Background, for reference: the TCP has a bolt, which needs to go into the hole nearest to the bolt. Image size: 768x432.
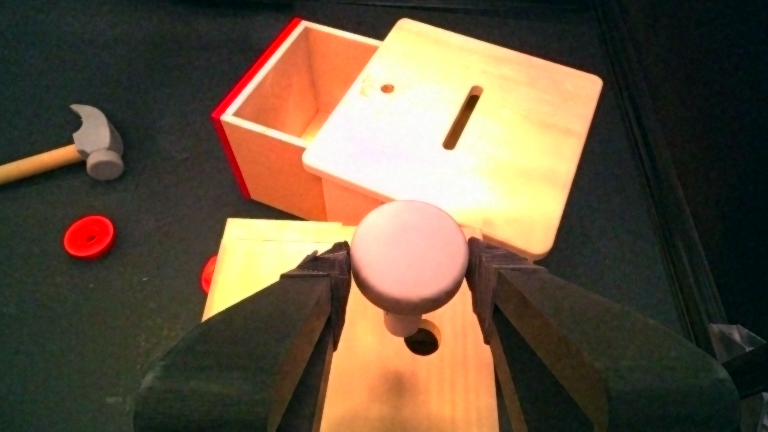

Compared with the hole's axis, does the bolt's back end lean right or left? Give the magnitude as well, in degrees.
Left, 0.7°
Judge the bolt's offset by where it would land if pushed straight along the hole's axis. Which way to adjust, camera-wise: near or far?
Far.
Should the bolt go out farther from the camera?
Yes
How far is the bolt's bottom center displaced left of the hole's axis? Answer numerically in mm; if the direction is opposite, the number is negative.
9.4
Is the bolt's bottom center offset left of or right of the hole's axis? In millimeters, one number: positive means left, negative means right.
9.4
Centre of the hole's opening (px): x=422, y=336
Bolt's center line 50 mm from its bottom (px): x=408, y=255
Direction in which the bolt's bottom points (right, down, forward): [-0.01, 0.55, 0.83]
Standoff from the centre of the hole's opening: 30.2 mm
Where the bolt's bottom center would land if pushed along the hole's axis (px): x=398, y=345
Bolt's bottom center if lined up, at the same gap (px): x=429, y=310
